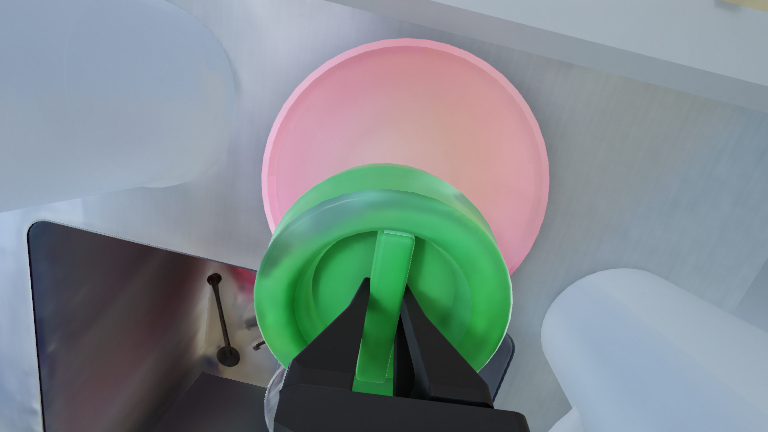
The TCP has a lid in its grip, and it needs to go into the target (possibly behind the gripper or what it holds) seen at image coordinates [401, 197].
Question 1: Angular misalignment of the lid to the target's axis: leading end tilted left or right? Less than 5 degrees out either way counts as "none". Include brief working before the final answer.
Leading end at (383, 260)
50 mm back along its center line: (382, 310)
If it were straight, that would be at (377, 303)
The difference has a component of 5.8 px right
At about 2.06 px/mm, that's 5.8 / 2.06 = 2.8 mm
Its back end leans asin(2.8 / 50) = 3° that way, so its leading end points left
So: none
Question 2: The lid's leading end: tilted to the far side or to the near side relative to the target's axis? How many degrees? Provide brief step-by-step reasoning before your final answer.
If it were straight, the lid would be seen about 24° from end-on
It's seen about 29° from end-on
Its back end leans 29 - 24 = 5° to the far side, so its leading end points to the near side
So: near side, 5 degrees
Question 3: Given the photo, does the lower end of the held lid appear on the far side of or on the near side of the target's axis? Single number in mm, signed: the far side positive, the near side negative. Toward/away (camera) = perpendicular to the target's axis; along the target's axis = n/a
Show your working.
Leading end at (383, 260), target at (401, 197)
Gap along the axis ≈ 30.1 mm
Pushed straight in, it lands at (386, 243)
Its miss has a component of 47.8 px to the far side
Scale that way ≈ 1.36 px/mm
Offset = 47.8 / 1.36 = 35.1 mm
So: +35.1
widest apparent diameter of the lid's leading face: 198 px
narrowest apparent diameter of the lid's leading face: 175 px
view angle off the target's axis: 13 degrees
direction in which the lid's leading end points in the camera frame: [0.01, -0.35, 0.94]
